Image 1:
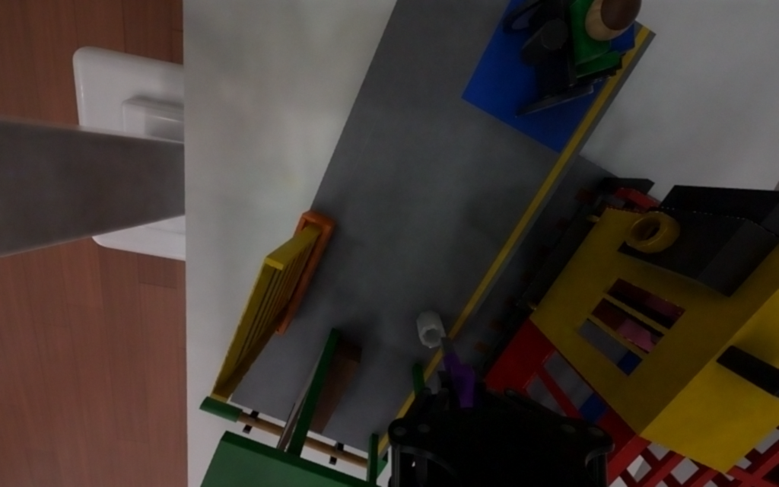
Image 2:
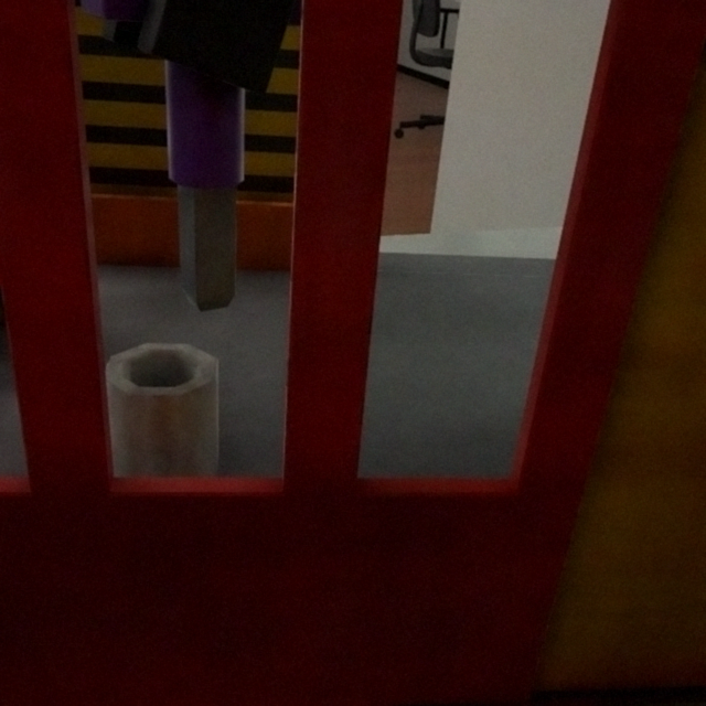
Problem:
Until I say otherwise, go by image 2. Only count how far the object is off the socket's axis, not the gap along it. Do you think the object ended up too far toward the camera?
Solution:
Yes
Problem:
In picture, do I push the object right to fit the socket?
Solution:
No
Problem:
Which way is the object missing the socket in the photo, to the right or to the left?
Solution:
It's missing it to the right.
